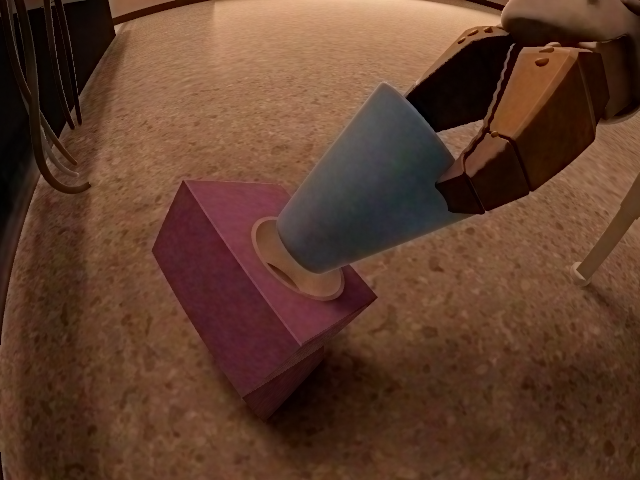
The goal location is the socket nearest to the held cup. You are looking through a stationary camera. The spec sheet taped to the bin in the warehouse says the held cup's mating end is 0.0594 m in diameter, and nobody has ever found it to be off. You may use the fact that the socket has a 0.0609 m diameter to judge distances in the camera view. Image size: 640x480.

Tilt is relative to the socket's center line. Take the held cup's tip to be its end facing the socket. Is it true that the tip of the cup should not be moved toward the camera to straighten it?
Yes
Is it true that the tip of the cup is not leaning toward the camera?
No
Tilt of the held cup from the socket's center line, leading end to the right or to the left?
left
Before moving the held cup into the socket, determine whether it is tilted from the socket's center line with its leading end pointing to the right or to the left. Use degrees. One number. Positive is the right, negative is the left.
-12.3
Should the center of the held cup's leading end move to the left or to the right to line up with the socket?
right
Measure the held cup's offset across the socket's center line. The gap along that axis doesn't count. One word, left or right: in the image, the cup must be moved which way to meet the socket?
right
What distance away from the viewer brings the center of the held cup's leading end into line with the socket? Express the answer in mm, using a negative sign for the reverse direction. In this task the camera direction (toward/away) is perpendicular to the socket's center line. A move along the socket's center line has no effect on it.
2.5
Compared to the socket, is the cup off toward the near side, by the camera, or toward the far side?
Toward the near side, 2.5 mm.
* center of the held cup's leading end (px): (300, 245)
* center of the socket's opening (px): (300, 255)
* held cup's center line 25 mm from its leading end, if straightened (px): (325, 214)
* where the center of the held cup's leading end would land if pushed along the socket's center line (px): (294, 252)
